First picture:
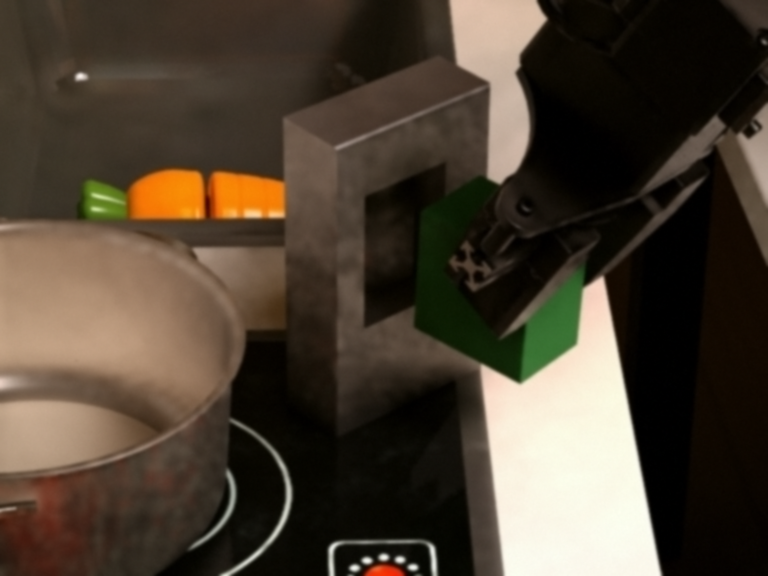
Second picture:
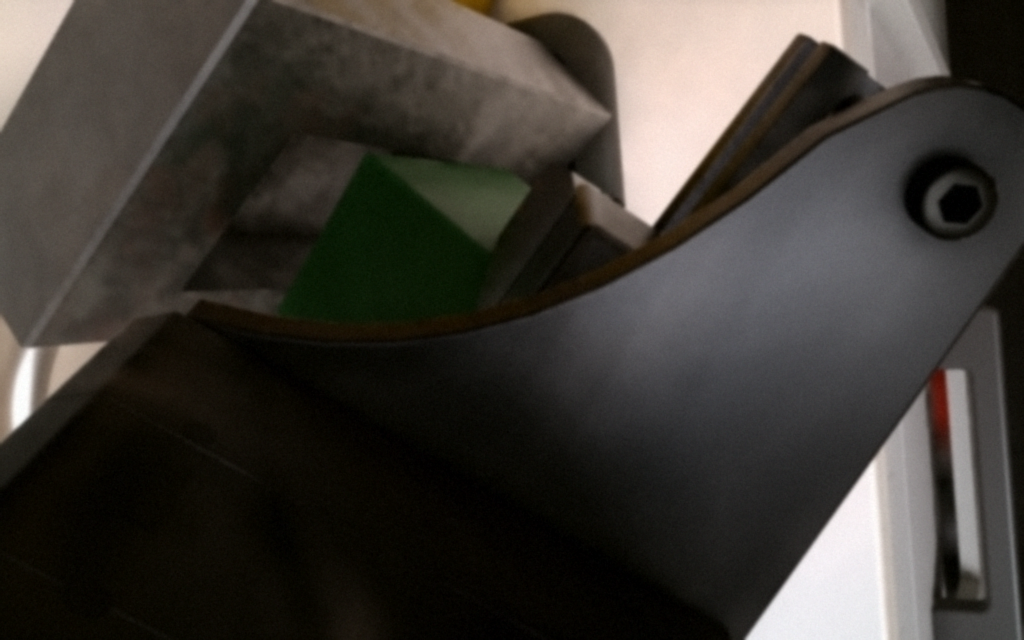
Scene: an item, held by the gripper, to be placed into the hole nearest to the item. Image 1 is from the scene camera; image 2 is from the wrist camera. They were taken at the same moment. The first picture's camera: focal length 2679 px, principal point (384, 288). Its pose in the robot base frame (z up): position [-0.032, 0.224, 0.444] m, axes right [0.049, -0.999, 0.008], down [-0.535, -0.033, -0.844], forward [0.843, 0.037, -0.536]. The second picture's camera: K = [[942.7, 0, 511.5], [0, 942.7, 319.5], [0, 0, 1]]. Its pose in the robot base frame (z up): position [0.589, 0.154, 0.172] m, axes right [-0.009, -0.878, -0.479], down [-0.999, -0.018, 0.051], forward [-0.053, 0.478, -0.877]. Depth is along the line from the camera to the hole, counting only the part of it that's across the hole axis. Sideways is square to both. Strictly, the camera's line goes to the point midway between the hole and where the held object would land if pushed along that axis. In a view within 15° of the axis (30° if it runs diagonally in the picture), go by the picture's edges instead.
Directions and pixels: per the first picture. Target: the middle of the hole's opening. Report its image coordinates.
(404, 245)
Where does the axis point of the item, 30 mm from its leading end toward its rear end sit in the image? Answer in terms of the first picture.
(532, 295)
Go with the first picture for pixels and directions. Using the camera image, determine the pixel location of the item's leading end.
(446, 251)
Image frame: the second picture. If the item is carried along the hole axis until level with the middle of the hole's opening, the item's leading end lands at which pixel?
(364, 188)
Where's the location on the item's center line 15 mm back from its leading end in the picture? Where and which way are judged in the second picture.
(474, 295)
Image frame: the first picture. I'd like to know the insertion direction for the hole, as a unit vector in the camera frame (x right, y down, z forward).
[-0.65, -0.41, 0.64]
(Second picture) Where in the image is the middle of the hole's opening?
(337, 222)
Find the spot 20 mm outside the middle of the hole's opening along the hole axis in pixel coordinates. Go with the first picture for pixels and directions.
(453, 275)
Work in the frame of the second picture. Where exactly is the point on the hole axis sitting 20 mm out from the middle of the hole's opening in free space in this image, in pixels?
(414, 318)
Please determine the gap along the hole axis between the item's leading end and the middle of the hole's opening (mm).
9.3 mm
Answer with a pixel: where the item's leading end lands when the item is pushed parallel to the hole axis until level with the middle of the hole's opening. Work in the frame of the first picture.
(423, 237)
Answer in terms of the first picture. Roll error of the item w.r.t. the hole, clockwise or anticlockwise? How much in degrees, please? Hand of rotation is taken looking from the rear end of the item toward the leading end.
0°
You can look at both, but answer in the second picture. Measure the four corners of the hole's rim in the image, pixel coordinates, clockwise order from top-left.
(295, 132), (469, 163), (368, 285), (180, 291)
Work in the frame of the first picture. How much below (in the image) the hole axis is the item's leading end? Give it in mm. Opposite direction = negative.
-4.6
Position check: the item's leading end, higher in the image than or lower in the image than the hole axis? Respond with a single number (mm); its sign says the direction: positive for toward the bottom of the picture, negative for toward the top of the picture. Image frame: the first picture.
-4.6
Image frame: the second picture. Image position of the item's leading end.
(400, 233)
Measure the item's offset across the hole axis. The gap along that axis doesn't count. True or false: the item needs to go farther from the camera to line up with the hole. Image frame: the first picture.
False
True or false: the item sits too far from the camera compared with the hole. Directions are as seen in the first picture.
True
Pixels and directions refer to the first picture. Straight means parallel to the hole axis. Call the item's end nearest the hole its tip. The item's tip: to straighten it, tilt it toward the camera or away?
Away, by 9°.
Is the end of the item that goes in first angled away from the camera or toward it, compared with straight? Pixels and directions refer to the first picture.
toward
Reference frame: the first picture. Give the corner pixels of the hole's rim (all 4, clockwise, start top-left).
(364, 196), (446, 161), (443, 292), (364, 328)
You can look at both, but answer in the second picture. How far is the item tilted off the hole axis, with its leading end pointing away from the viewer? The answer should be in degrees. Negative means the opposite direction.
1
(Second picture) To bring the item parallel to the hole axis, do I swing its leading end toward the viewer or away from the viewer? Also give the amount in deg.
Toward, 1°
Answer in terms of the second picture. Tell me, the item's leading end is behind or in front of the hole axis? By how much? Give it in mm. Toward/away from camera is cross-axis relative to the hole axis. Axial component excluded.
In front, 3.0 mm
